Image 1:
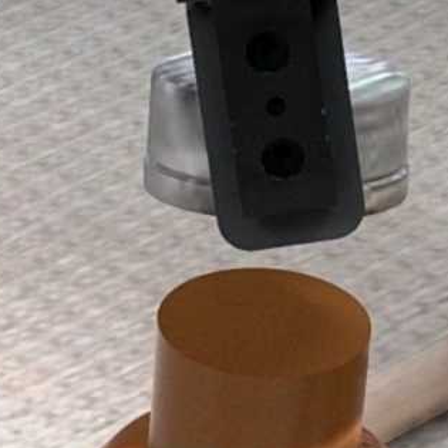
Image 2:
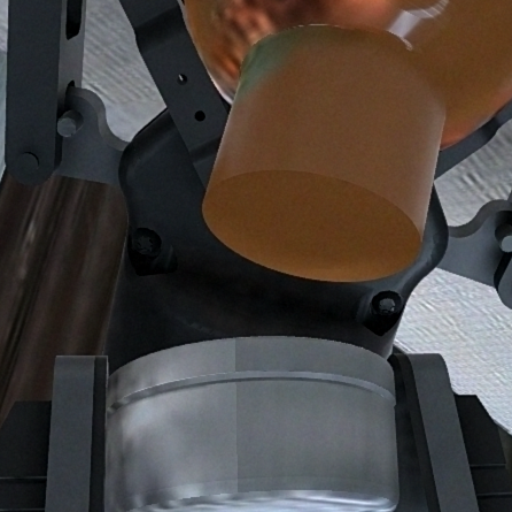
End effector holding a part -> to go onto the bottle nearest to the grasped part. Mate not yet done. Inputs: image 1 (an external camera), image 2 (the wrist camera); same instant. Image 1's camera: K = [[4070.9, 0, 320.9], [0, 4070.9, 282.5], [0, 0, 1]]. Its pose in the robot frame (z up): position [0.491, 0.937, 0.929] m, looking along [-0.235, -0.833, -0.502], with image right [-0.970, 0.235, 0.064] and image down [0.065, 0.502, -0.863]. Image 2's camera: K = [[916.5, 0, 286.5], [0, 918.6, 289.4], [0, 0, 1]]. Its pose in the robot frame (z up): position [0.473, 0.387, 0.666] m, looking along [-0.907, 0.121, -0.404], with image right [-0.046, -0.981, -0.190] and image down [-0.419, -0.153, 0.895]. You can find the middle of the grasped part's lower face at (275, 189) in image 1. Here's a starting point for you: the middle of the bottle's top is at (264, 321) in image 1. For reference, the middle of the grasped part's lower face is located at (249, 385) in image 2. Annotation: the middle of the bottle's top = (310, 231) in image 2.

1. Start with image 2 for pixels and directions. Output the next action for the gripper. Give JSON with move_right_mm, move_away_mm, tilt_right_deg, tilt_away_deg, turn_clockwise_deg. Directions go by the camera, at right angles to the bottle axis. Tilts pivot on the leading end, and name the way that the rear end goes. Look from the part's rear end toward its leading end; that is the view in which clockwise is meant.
{"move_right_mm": 4.1, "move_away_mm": 0.1, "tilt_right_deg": -15, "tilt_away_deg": 0, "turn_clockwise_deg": 0}
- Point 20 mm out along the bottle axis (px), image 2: (285, 351)
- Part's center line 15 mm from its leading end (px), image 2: (255, 491)
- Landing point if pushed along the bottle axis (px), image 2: (284, 225)
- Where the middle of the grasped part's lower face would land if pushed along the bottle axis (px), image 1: (266, 334)
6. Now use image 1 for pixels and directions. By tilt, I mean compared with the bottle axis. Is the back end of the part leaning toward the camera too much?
No
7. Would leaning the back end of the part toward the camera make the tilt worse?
No
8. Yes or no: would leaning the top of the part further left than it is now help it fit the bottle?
no
